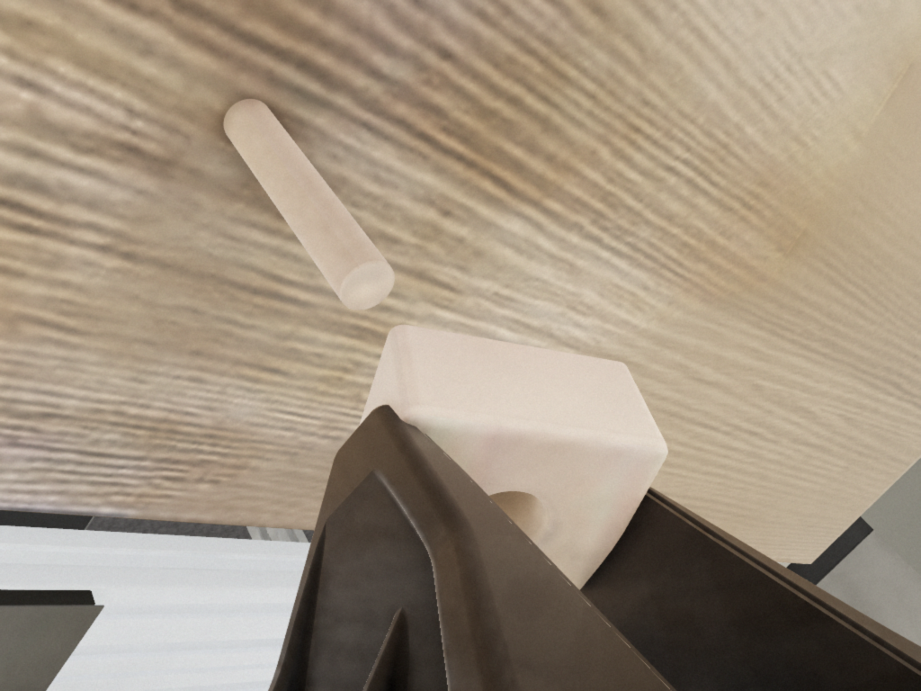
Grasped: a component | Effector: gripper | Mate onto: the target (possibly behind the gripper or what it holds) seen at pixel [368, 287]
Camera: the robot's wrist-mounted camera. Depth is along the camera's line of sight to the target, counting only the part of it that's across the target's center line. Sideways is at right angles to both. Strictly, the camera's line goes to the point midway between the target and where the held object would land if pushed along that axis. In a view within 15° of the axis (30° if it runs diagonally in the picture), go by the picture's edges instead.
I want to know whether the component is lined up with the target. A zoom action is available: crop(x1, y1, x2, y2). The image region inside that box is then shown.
crop(220, 210, 680, 670)
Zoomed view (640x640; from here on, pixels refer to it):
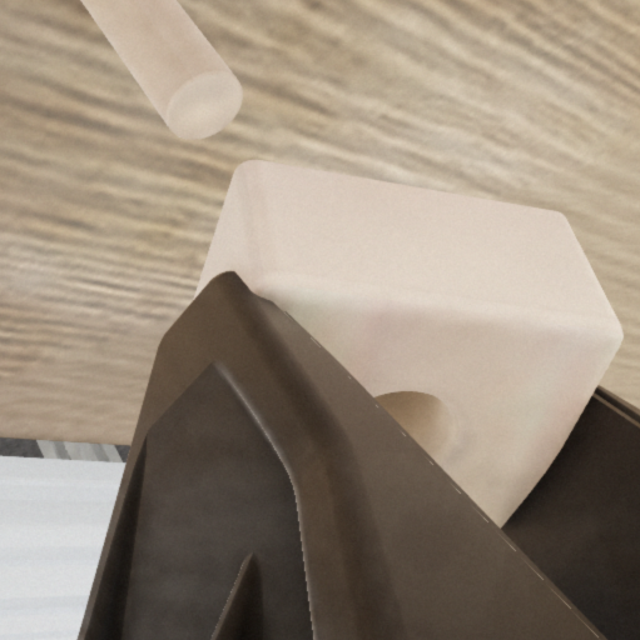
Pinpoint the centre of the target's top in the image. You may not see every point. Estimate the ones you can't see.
(206, 107)
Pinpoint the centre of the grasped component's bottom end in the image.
(358, 313)
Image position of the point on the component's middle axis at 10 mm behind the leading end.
(379, 392)
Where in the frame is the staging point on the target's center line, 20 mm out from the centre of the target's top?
(297, 234)
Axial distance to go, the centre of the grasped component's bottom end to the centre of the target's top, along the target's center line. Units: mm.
30.5 mm
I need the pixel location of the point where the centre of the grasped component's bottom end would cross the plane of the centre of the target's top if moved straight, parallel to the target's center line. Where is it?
(211, 110)
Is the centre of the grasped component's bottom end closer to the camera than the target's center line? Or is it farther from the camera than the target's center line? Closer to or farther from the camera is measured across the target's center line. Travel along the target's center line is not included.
Farther
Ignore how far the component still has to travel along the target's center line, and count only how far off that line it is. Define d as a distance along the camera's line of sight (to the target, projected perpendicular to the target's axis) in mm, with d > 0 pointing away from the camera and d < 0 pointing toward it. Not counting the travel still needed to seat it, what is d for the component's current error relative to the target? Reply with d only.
0.8
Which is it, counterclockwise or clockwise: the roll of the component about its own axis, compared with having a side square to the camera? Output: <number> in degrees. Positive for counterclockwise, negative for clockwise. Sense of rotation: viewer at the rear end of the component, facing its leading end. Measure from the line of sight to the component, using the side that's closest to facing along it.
-30
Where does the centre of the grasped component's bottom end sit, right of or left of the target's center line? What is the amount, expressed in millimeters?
Right, 0.2 mm
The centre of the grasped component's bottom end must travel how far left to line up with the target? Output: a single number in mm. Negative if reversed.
0.2
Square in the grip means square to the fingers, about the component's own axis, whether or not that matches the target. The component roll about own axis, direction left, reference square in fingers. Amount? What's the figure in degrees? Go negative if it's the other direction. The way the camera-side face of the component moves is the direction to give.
10
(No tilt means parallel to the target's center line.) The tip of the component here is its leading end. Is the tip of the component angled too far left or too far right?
Too far right
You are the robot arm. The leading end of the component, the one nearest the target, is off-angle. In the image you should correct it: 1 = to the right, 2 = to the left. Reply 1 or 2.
2
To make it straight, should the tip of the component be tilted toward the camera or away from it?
The tip should be tilted 17° toward the camera.
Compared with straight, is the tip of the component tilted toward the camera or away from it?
The tip is tilted 17° away from the camera.
